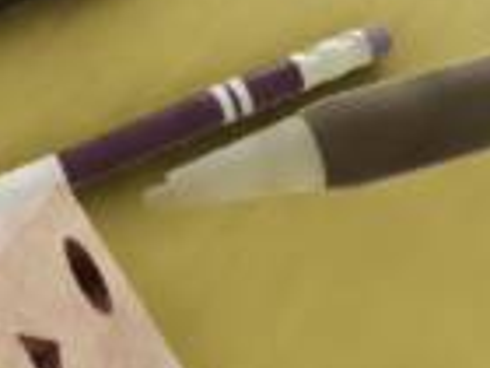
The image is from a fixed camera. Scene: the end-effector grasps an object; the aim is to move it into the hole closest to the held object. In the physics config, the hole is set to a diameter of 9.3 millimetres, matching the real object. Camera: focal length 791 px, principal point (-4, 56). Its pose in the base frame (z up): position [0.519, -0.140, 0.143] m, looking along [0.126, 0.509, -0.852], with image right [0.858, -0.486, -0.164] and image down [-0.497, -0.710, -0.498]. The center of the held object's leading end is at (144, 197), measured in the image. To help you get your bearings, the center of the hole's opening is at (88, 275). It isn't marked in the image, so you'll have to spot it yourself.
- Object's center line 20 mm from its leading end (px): (320, 147)
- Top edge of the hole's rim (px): (66, 236)
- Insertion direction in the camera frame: [-0.81, 0.53, 0.25]
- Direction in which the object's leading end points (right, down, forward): [-0.95, 0.29, 0.10]

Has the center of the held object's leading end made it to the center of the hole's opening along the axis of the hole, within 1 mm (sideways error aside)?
No
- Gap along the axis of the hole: 0.88 cm
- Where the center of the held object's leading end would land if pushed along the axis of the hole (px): (78, 235)

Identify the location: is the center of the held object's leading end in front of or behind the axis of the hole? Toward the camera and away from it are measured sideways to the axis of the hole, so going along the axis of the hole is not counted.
Behind

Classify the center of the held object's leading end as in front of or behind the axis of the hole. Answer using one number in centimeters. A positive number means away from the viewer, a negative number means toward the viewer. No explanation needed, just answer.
+0.43

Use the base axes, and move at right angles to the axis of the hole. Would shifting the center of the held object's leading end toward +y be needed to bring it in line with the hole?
No

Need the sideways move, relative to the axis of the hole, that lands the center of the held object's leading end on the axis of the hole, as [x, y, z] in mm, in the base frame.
[-1.8, -5.1, 2.7]

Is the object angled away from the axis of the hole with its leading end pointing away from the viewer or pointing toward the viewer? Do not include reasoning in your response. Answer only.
Toward

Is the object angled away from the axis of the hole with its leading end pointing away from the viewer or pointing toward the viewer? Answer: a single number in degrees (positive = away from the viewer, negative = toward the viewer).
-13

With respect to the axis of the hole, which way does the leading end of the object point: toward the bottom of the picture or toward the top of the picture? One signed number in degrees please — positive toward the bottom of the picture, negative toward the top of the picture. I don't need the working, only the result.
-13

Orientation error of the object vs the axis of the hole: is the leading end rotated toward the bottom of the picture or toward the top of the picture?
Up

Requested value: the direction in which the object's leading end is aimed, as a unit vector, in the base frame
[-0.95, 0.30, -0.07]
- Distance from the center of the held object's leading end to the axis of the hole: 0.60 cm
